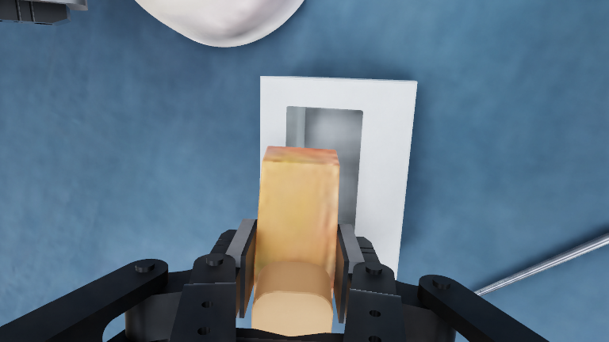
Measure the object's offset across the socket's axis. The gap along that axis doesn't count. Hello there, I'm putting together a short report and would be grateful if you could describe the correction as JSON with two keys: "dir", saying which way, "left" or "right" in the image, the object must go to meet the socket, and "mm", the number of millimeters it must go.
{"dir": "right", "mm": 8.8}
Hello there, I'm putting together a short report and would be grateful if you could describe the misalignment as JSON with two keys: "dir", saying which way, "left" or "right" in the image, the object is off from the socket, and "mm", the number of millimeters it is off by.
{"dir": "left", "mm": 8.8}
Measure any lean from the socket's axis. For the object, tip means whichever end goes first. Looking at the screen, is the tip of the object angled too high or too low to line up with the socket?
Too high
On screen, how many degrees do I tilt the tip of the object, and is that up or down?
6°, down
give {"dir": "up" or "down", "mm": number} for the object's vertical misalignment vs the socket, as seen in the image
{"dir": "down", "mm": 13.9}
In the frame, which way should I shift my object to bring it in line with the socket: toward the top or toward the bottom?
top
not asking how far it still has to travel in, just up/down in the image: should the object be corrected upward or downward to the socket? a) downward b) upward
b
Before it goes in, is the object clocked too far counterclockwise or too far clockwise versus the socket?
clockwise
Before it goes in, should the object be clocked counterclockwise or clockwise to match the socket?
counterclockwise
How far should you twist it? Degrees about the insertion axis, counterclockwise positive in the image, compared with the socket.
+2
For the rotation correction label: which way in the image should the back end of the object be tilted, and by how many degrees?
Left, 15°
